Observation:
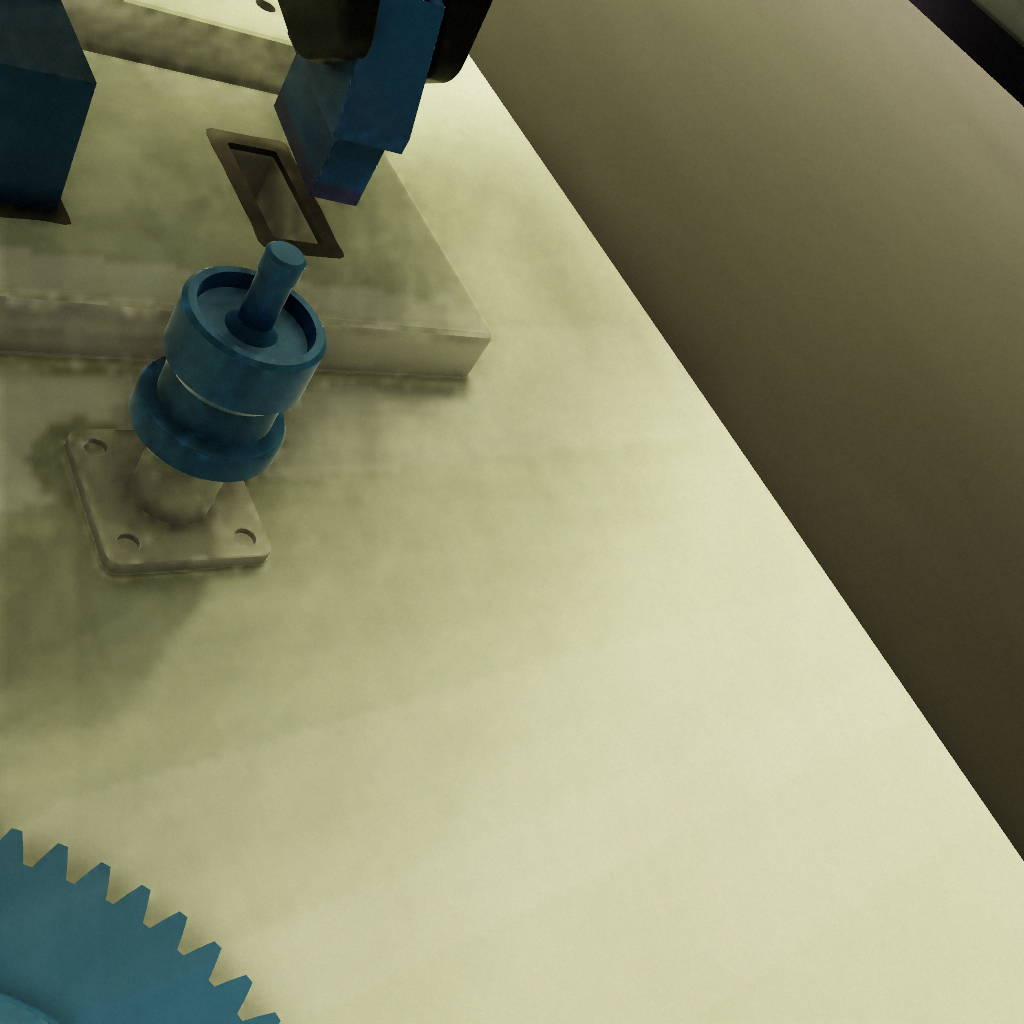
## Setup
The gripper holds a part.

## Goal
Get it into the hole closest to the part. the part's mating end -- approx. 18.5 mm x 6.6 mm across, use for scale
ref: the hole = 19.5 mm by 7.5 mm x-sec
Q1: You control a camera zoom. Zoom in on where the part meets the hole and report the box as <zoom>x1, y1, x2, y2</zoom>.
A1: <zoom>60, 0, 510, 450</zoom>
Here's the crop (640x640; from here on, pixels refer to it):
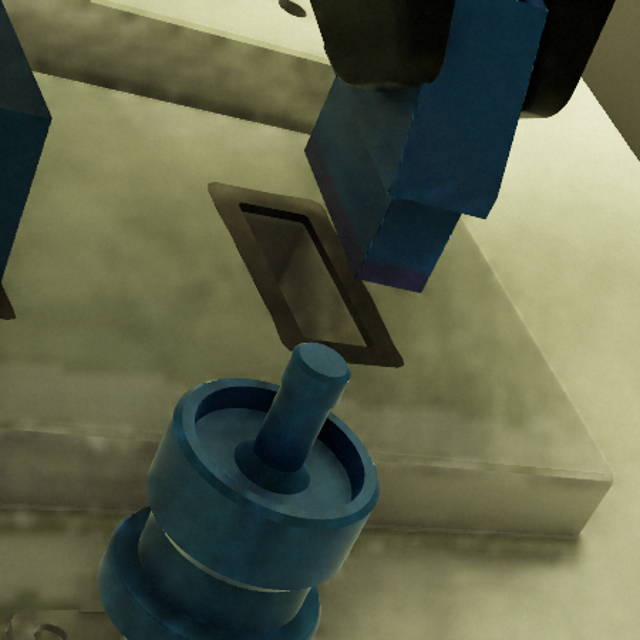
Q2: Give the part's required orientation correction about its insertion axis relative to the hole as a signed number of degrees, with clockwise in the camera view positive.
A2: -5°
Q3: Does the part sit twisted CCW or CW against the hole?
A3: It sits twisted 5° CW.
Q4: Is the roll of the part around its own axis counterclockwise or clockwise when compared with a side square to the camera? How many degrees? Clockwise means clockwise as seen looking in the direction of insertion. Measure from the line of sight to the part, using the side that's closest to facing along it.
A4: counterclockwise, 29 degrees
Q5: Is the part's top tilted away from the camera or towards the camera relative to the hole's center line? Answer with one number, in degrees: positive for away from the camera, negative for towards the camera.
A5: -1
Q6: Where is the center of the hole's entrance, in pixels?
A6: [305, 273]
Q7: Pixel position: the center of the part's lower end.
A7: [361, 220]
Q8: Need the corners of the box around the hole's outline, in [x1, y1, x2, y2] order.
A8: [236, 201, 376, 348]
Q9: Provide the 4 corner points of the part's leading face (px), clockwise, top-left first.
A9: [303, 149], [367, 167], [421, 293], [355, 278]
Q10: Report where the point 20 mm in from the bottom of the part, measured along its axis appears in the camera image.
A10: [452, 26]
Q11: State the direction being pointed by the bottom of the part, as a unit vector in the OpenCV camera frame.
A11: [-0.49, 0.62, 0.62]
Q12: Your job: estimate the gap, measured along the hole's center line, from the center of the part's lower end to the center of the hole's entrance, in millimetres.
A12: 7.2 mm
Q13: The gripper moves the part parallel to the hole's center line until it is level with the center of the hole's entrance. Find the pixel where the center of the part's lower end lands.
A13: [332, 282]
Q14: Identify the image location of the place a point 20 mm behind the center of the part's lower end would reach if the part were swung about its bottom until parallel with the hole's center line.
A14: [453, 24]
